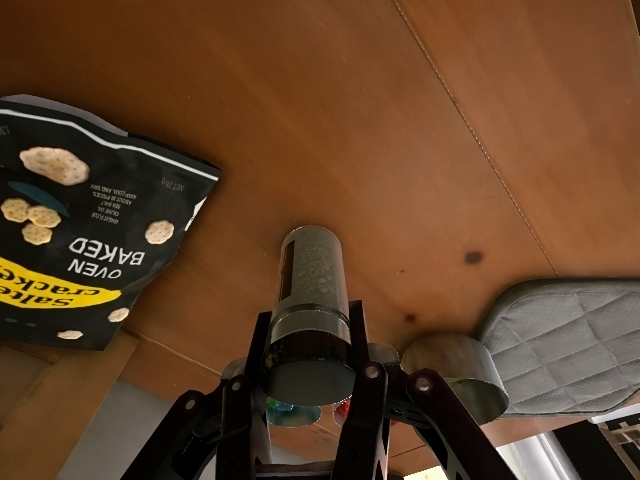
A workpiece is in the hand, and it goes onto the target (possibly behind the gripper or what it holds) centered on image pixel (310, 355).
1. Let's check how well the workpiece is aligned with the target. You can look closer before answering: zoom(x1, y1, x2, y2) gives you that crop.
zoom(240, 270, 380, 410)
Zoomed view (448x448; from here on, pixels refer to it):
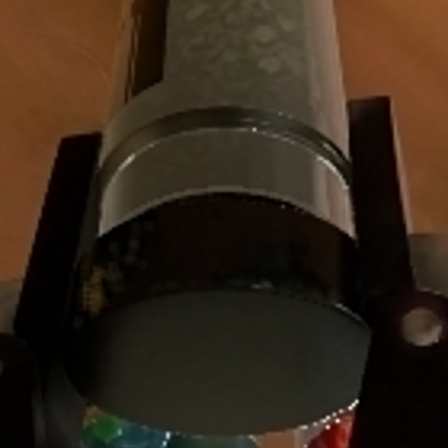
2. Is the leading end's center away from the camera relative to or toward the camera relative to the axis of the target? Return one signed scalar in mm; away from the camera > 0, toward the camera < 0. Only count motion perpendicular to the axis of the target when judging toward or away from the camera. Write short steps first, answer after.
Leading end at (225, 287), target at (226, 272)
Gap along the axis ≈ 4.4 mm
Pushed straight on, it lands at (225, 261)
Its miss has a component of 11.3 px toward the camera
Scale that way ≈ 4.0 px/mm
Offset = 11.3 / 4.0 = 2.8 mm
Answer: -2.8
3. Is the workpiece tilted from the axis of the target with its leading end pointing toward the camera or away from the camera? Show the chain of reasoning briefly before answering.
If it were straight, the workpiece would be seen about 56° from end-on
It's seen about 61° from end-on
Its rear end leans 61 - 56 = 5° away from the camera, so its leading end points toward the camera
Answer: Toward
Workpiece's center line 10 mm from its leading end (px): (224, 354)
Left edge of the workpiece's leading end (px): (74, 287)
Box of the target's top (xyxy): [95, 187, 356, 345]
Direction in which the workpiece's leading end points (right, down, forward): [-0.02, -0.63, 0.78]
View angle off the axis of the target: 55°
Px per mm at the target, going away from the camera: 4.0
